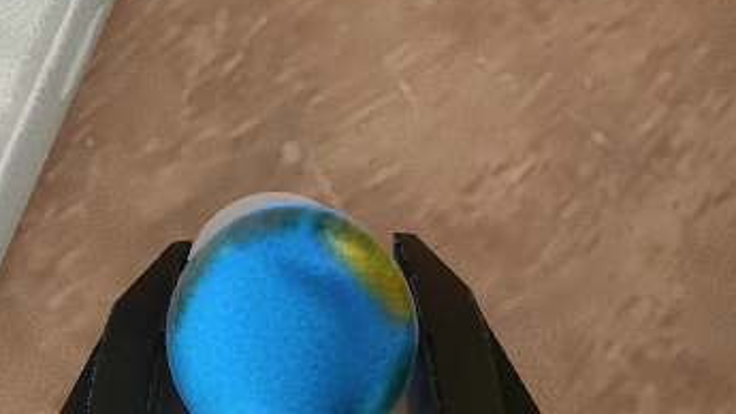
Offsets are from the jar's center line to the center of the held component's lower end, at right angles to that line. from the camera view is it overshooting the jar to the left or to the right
to the right
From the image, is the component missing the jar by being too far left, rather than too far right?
No
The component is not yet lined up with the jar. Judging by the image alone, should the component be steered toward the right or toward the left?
Toward the left
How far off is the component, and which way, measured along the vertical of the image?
4.2 mm toward the bottom
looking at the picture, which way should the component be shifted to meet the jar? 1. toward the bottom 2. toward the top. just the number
2
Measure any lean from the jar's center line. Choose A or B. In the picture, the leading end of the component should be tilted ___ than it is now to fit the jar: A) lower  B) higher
A
